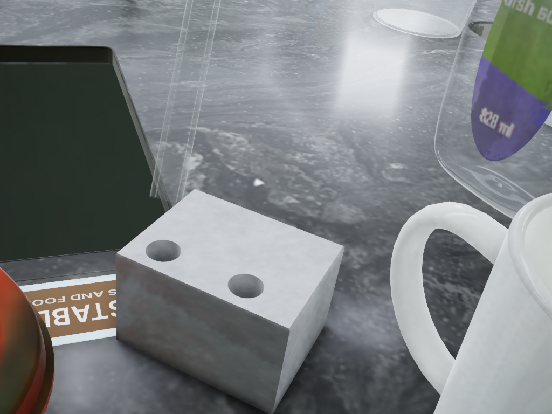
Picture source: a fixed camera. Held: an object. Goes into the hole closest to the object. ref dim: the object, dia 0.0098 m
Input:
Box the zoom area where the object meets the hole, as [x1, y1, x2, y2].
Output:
[30, 100, 270, 340]
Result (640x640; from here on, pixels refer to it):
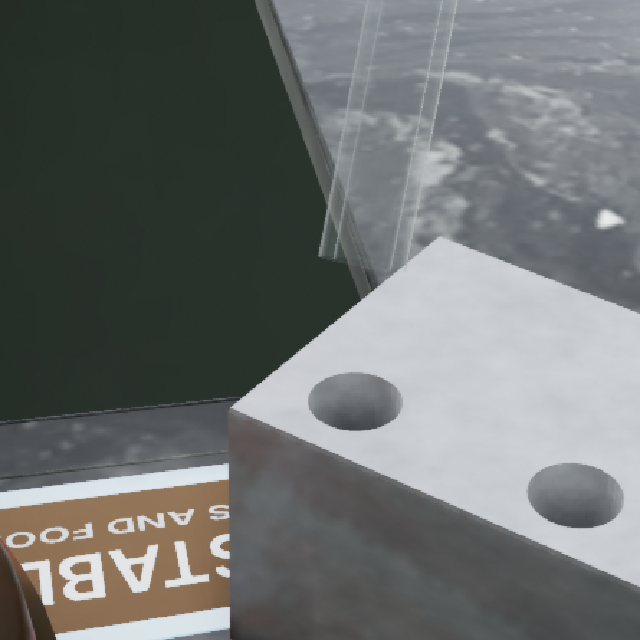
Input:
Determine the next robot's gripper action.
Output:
Tilt the object's rear end 8° to the left and 29° toward the viewer, pivoting on its leading end. Then guide it straight in.
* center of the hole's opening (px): [355, 401]
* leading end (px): [362, 264]
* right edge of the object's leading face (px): [405, 272]
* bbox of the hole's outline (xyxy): [307, 372, 402, 431]
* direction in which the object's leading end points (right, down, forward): [-0.20, 0.98, 0.05]
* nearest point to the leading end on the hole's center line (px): [361, 265]
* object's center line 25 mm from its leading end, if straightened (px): [371, 65]
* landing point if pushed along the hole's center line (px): [356, 400]
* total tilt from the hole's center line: 30°
